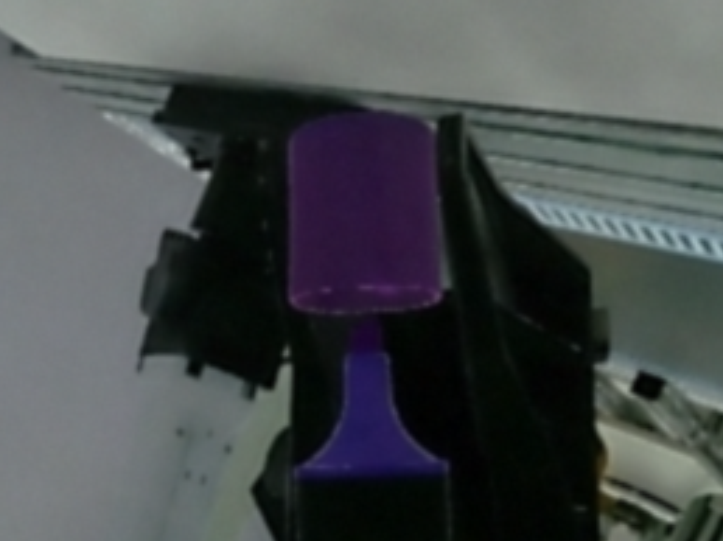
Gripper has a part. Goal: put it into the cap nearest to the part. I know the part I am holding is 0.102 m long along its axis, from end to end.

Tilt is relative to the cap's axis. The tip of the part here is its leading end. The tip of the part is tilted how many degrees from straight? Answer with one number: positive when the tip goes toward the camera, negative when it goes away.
+6°
